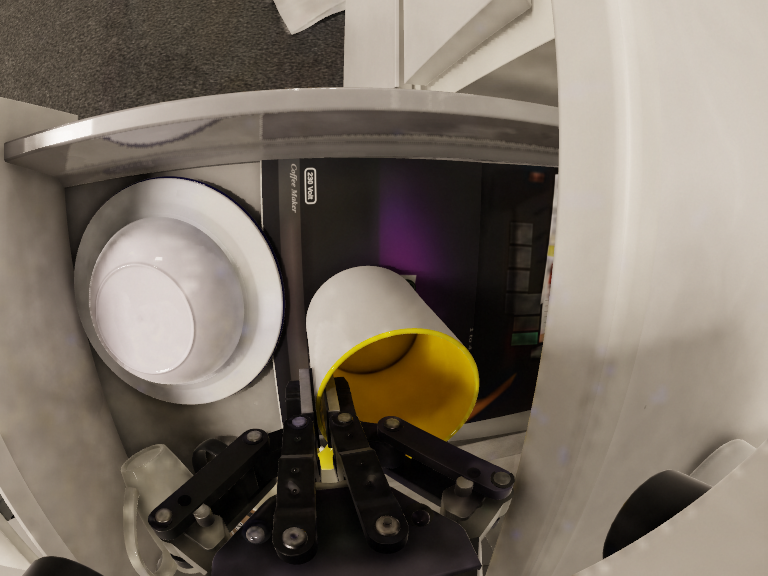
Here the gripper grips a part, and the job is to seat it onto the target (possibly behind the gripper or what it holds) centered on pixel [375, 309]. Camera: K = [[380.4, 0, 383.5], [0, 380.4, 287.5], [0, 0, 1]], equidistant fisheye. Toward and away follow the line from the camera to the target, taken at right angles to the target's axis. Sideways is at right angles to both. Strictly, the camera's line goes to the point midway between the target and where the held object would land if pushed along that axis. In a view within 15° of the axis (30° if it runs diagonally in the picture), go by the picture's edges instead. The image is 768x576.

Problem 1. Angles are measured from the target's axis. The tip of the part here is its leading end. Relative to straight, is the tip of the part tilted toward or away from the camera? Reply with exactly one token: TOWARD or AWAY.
TOWARD

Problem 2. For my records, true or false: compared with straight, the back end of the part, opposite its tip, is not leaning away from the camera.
False

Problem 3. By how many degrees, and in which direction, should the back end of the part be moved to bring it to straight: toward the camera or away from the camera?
6°, toward the camera

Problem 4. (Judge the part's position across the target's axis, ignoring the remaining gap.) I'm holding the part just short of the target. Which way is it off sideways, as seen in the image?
Left.

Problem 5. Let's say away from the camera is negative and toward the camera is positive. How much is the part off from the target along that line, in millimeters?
-1 mm
